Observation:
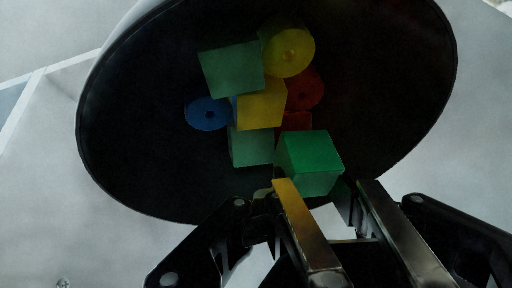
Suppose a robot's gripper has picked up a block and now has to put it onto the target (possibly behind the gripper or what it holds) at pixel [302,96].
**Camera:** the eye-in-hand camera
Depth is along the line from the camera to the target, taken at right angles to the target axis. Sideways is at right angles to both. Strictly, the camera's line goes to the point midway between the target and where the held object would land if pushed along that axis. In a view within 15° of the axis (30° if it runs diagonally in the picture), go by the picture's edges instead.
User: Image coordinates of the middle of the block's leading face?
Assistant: (298, 145)
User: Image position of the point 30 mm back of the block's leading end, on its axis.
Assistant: (311, 183)
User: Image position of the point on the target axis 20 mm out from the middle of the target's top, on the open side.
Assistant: (311, 116)
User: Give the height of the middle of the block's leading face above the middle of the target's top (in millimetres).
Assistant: 26.9 mm
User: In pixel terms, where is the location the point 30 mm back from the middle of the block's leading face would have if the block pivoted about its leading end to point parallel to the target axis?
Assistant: (312, 183)
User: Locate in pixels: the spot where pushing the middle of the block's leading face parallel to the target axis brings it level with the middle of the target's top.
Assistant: (287, 117)
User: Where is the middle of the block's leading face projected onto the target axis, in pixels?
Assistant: (315, 124)
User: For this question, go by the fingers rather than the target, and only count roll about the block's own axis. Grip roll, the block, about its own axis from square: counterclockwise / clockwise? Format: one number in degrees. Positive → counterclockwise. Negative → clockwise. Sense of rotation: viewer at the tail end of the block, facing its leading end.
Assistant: -9
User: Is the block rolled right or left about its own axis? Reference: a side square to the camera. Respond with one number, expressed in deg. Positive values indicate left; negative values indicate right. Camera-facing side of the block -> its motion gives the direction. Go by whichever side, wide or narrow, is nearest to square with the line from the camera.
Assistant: -27
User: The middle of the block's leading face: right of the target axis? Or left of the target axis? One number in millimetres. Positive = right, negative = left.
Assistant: -15.3
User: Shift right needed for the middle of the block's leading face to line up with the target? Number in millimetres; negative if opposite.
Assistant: 15.3
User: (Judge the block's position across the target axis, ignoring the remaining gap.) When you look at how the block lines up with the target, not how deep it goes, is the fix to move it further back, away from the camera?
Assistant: No
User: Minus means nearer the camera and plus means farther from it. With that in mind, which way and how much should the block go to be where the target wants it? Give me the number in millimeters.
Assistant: -14.8 mm
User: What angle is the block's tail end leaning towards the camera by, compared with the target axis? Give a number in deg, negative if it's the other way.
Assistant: 1
